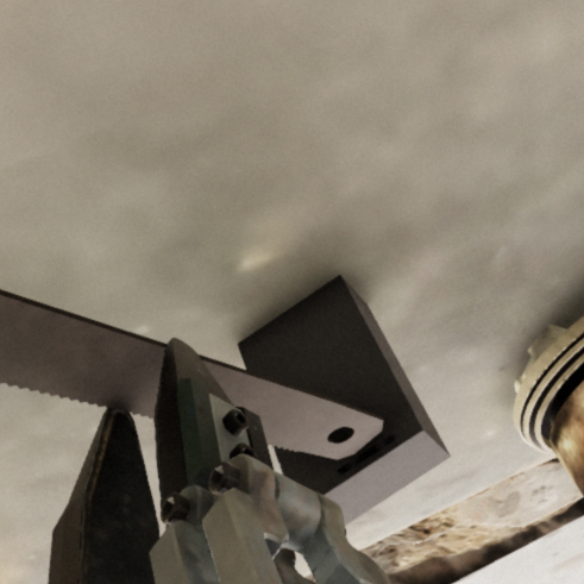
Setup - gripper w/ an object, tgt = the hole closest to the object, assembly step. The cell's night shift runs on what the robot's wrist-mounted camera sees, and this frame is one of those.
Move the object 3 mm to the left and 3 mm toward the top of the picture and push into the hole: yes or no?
No. That move goes the wrong way. Tilt the object's rear end 10° to the right and 8° toward the top of the picture, pivoting on its leading end. Shift the object 3 mm to the left and 3 mm toward the bottom of the picture. Then guide it straight in.

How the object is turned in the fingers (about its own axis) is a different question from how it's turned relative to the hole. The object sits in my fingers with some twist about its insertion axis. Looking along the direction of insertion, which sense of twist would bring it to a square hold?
Counterclockwise

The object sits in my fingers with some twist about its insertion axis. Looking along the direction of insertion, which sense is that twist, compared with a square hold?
Clockwise

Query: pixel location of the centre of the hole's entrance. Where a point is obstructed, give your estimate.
(366, 454)

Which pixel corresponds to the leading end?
(366, 440)

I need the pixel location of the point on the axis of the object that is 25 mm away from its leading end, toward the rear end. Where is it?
(326, 429)

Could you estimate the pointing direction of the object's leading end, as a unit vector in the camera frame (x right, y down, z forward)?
[0.61, 0.43, 0.66]

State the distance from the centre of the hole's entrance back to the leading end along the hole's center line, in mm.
5 mm

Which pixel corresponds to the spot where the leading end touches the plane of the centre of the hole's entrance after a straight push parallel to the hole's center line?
(372, 444)
